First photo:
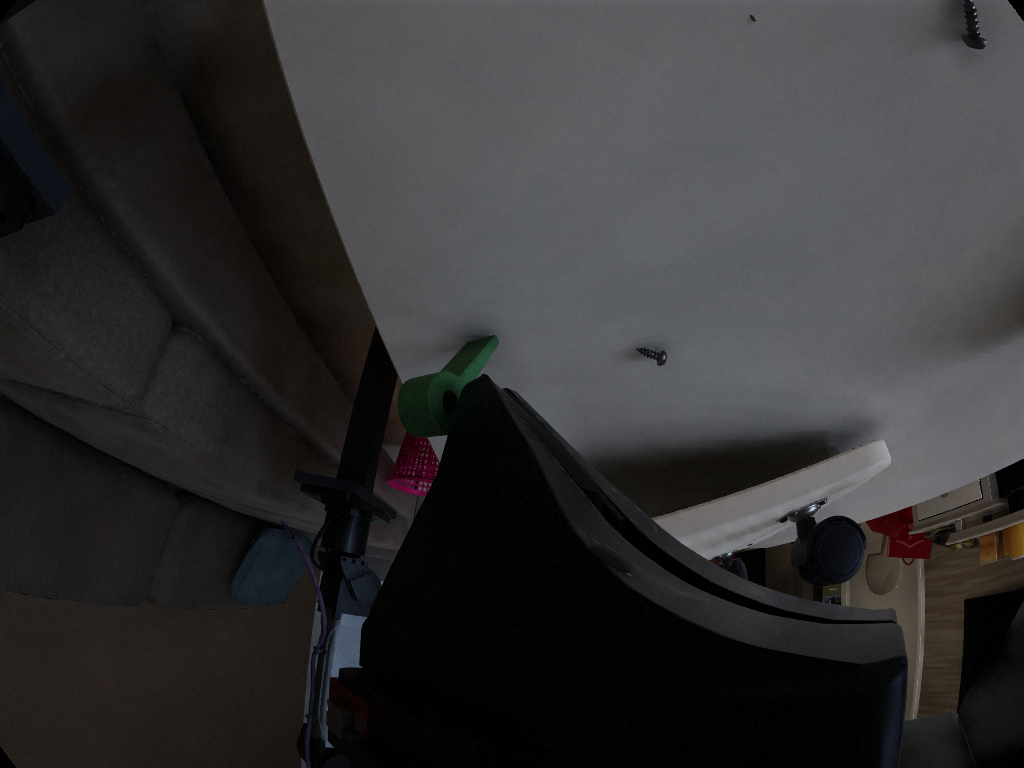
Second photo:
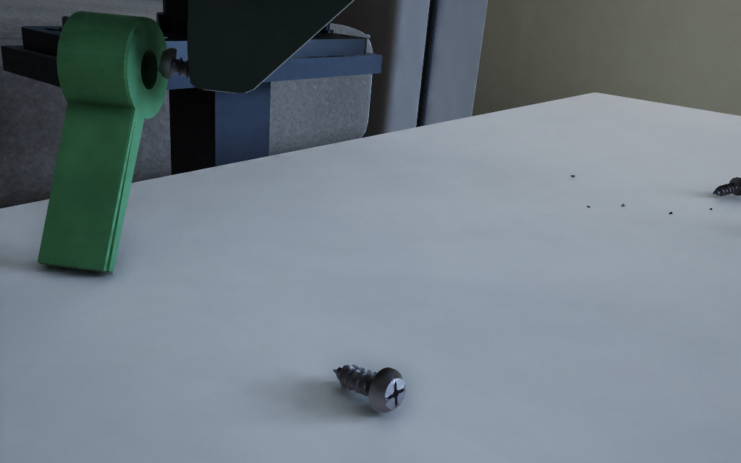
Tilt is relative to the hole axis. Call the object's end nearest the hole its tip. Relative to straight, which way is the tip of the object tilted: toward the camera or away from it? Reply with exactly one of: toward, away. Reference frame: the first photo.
away

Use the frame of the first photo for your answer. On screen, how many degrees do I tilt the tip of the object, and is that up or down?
18°, up

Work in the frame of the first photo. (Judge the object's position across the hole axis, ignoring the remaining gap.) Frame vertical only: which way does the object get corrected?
Toward the top

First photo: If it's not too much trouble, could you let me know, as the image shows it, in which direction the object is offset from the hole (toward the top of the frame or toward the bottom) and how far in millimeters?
Toward the bottom of the frame, 2.7 mm

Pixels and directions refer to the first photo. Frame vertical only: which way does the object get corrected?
Toward the top
